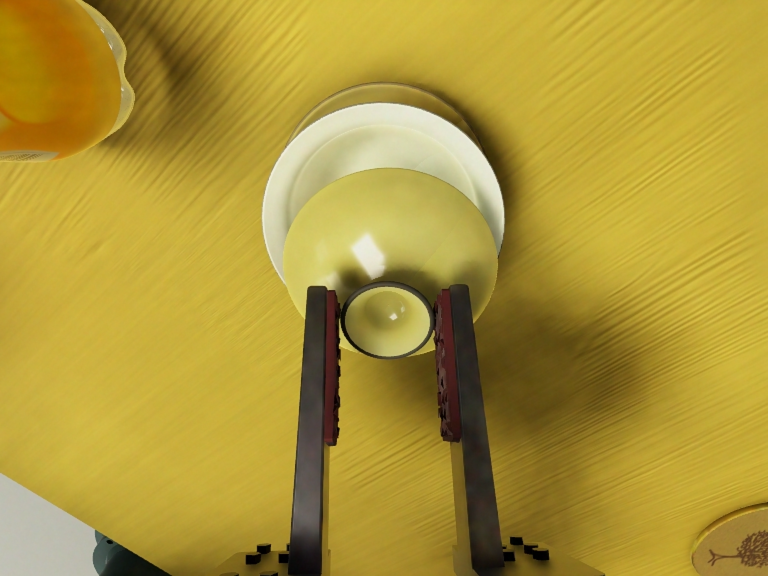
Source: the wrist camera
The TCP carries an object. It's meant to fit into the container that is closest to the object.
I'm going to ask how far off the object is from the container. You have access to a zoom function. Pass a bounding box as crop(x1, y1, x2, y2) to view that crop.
crop(200, 80, 610, 490)
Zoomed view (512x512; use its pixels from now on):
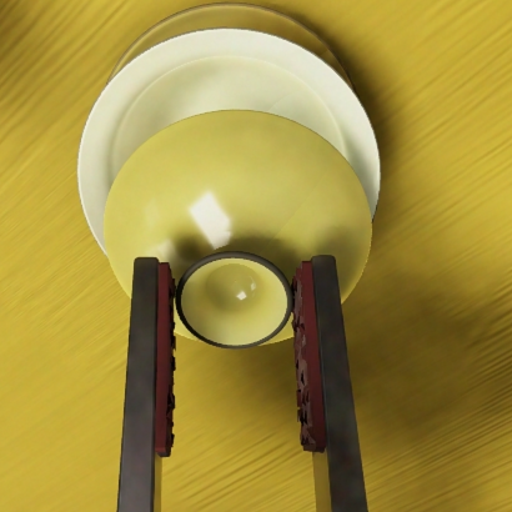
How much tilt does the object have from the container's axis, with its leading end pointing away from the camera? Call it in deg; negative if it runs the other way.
-3
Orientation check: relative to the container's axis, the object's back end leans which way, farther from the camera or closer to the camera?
farther
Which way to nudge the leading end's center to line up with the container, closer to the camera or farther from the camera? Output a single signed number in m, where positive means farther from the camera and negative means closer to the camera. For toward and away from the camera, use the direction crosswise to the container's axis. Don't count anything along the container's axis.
-0.0093
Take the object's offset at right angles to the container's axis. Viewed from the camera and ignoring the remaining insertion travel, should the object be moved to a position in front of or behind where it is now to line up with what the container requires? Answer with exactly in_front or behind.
in_front
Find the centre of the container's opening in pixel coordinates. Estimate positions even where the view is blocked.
(227, 190)
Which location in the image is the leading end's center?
(236, 240)
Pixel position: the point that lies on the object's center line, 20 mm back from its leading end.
(235, 278)
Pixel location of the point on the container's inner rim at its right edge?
(372, 203)
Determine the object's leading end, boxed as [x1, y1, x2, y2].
[104, 109, 370, 343]
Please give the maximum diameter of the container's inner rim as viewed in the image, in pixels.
293
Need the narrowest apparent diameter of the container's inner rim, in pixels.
276
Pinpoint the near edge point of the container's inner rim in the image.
(241, 34)
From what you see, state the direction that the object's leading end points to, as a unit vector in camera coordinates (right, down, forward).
[0.03, -0.51, 0.86]
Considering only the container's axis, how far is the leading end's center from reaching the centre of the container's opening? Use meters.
0.0145 m
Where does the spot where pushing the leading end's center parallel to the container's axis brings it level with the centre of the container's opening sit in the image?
(238, 219)
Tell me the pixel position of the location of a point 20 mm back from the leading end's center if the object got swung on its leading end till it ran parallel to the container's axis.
(234, 274)
